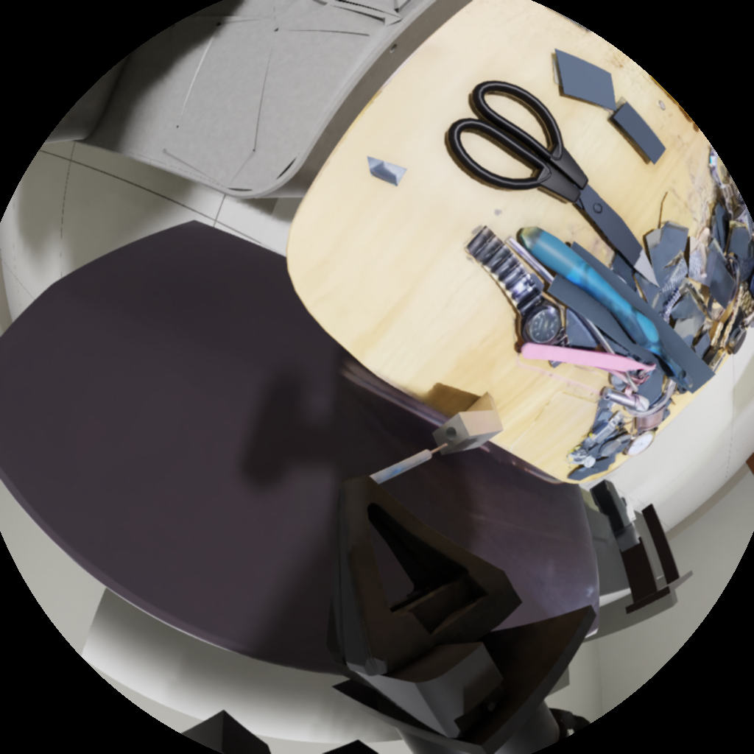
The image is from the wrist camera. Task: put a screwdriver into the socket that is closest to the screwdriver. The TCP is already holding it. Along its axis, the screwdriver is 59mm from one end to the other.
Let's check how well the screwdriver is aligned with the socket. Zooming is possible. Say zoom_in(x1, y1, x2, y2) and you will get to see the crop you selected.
zoom_in(400, 390, 500, 490)
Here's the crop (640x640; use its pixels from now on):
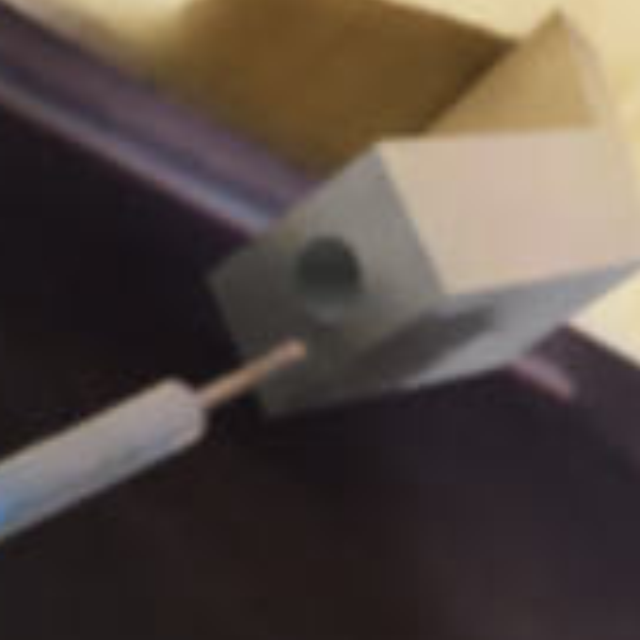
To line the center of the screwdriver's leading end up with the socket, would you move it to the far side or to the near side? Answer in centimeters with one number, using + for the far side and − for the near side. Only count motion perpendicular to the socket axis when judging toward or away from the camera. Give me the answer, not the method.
+0.4
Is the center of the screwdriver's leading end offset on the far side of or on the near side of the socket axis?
Near side
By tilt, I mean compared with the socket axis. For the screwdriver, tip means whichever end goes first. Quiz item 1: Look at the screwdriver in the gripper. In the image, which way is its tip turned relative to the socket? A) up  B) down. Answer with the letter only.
A
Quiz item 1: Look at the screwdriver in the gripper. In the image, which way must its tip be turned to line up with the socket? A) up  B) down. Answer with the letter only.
B
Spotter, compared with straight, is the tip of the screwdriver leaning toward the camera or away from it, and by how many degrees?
Toward the camera, 7°
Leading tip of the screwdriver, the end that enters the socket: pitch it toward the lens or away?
Away
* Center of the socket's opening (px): [327, 278]
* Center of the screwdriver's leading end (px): [299, 349]
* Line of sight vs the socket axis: 39°
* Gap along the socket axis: 1.0 cm
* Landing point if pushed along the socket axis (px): [365, 337]
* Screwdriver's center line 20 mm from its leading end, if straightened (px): [140, 376]
